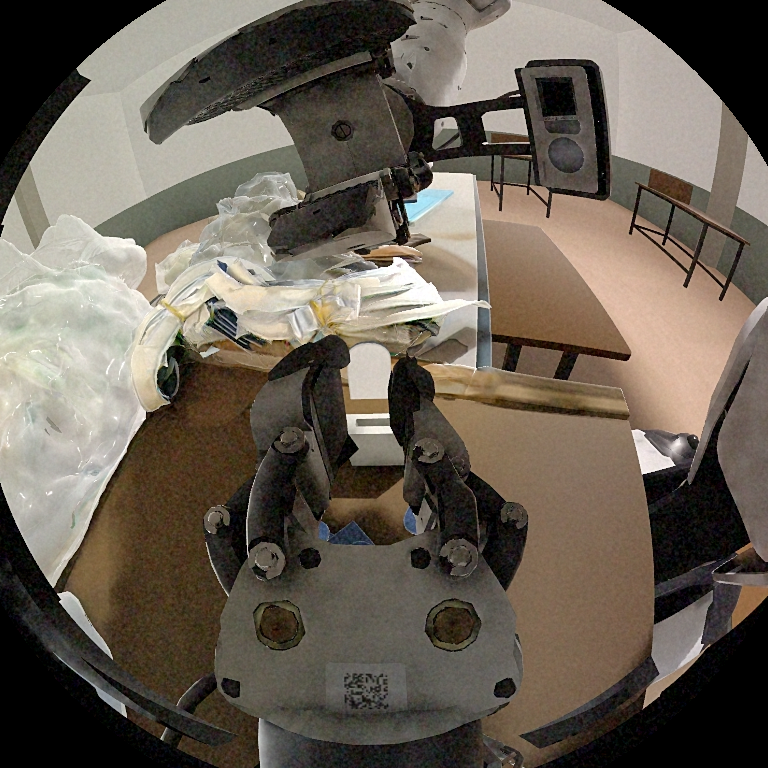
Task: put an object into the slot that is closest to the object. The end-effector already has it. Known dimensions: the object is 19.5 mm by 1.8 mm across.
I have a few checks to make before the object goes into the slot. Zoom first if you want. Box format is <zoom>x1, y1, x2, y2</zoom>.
<zoom>300, 320, 470, 490</zoom>
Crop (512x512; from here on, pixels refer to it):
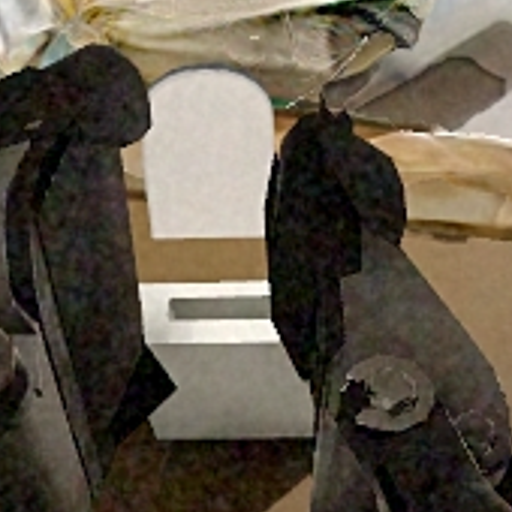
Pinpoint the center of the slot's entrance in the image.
x=228, y=308
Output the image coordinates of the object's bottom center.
x=213, y=234
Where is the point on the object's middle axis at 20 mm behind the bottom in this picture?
x=209, y=152
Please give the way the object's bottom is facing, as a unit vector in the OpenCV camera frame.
[-0.01, 0.61, 0.79]
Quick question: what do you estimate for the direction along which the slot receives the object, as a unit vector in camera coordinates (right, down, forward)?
[0.09, 0.69, 0.72]
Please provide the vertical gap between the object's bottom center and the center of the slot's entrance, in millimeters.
27.9
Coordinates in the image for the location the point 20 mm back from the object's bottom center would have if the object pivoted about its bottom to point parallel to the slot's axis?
x=196, y=143
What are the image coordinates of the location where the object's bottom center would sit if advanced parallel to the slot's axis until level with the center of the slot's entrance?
x=232, y=333
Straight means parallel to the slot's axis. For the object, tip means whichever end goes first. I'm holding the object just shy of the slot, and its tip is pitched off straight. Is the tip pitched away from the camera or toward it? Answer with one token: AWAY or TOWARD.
AWAY
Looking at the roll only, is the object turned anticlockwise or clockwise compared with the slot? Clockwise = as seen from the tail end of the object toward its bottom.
anticlockwise
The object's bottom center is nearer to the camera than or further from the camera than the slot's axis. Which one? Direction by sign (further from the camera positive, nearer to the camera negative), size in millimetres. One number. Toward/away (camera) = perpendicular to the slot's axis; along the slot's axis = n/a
-5.8
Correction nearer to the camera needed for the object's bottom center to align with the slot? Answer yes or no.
no
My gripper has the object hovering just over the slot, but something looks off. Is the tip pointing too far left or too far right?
Too far left.
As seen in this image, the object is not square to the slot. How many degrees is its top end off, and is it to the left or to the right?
4 degrees, to the right
